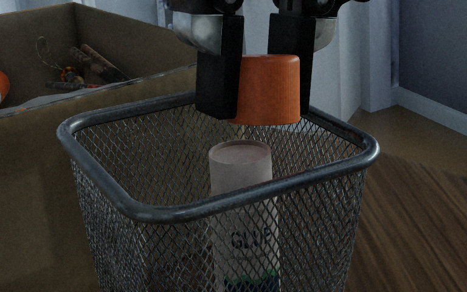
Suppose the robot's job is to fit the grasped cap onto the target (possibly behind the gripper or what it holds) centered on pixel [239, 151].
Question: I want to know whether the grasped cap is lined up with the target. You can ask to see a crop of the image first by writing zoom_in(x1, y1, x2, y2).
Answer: zoom_in(180, 40, 350, 210)
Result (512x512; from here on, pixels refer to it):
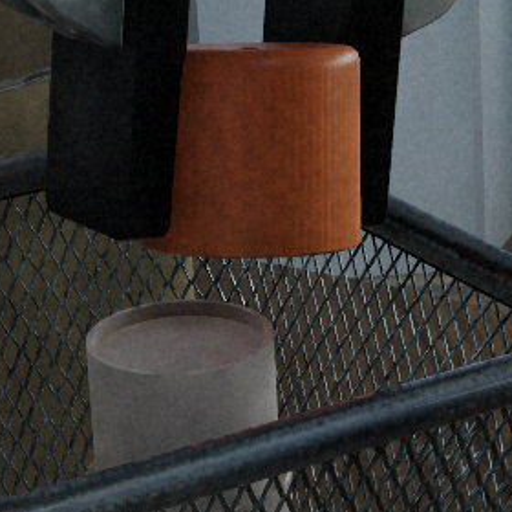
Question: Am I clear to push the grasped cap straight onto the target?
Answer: Not yet. Swing the grasped cap's tail end 3° left and 14° towards the camera, pivoting on its bottom. Shift the grasped cap 9.5 mm left and 2.1 mm towards the camera. Then push it straight on.
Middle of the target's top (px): (179, 335)
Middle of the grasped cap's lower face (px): (250, 243)
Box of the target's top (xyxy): [86, 298, 273, 375]
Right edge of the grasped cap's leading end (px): (360, 242)
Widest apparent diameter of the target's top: 188 px
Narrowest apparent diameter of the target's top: 76 px
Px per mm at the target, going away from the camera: 3.2
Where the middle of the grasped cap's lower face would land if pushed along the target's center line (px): (253, 324)
